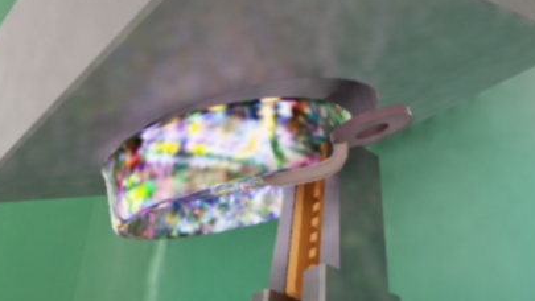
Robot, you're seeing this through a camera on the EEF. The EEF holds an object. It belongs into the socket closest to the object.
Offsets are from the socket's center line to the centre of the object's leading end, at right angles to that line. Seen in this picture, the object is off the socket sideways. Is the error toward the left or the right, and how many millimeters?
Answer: Toward the left, 8.6 mm
